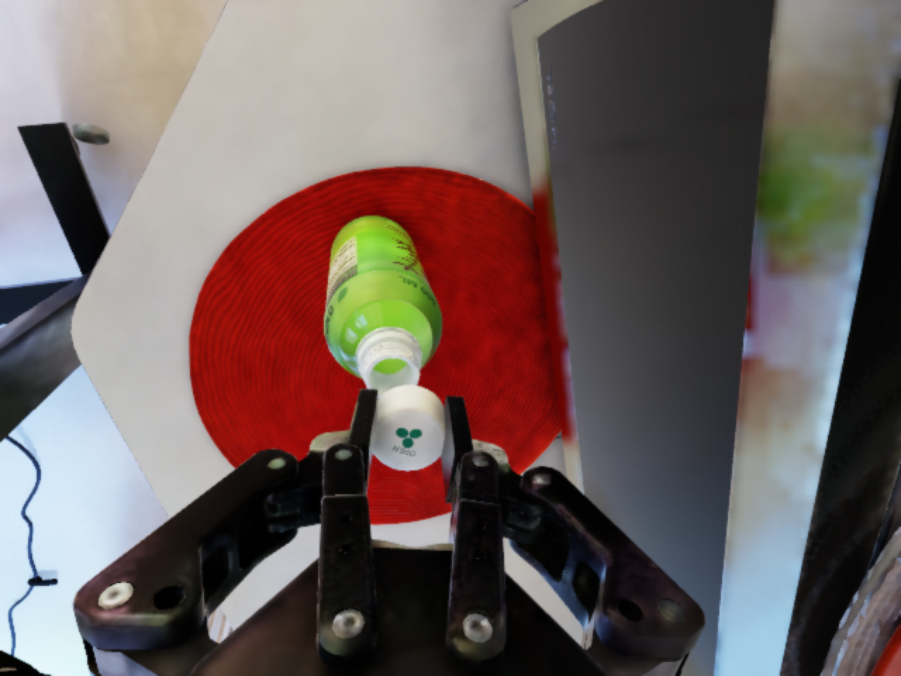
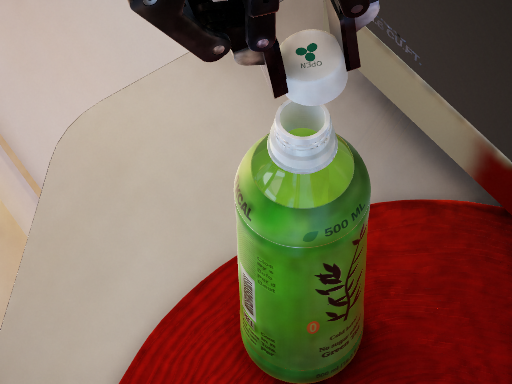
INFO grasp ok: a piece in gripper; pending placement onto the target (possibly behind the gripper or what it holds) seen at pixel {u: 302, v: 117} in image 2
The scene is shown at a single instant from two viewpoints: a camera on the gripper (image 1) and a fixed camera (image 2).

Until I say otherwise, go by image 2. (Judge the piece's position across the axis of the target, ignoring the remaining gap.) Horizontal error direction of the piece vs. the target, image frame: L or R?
R
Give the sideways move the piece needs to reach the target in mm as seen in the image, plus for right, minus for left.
-5 mm
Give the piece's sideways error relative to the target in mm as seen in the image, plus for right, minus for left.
+5 mm
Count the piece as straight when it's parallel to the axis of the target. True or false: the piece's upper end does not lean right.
true
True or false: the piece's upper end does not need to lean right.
false
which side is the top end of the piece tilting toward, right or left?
left
